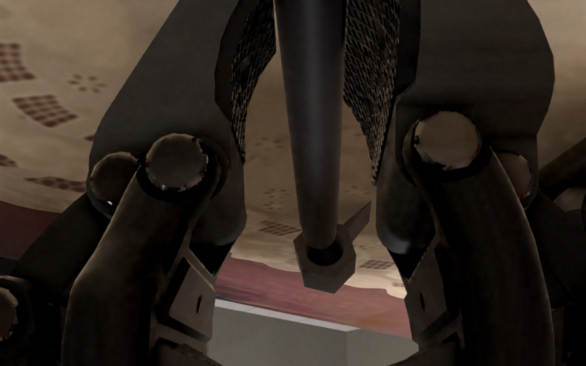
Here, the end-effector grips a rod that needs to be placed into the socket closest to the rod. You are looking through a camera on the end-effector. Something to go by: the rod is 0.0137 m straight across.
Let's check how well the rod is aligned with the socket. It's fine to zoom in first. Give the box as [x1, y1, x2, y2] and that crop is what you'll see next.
[240, 160, 390, 310]
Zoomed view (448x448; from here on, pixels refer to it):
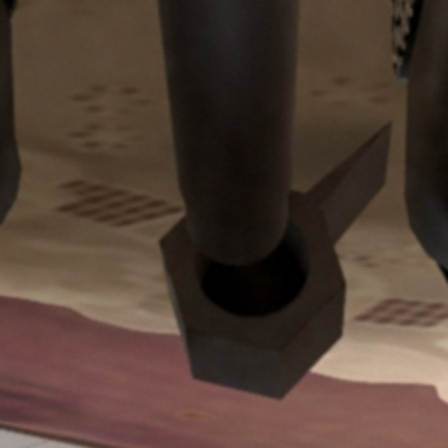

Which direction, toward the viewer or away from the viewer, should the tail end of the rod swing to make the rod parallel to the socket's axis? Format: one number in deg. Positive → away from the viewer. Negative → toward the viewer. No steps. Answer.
1

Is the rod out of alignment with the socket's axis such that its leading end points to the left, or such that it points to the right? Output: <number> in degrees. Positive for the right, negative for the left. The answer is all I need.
-1

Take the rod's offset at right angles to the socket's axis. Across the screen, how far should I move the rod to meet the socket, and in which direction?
1.6 mm to the right

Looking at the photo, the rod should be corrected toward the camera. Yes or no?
No

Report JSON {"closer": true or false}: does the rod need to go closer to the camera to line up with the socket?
{"closer": false}

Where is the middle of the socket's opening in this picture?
(251,260)

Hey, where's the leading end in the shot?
(236,218)

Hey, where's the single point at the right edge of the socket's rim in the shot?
(310,256)

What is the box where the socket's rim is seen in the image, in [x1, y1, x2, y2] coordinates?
[194, 206, 309, 316]

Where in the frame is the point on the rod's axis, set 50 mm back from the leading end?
(231,68)

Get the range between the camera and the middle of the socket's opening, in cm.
29.0 cm

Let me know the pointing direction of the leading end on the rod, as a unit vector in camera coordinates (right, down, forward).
[0.05, 0.38, 0.92]

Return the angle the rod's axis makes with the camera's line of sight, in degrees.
18°

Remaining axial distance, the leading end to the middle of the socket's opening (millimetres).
25.6 mm

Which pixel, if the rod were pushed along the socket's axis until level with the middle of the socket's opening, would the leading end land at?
(241,279)

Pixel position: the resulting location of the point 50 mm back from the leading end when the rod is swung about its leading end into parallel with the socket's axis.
(224,61)
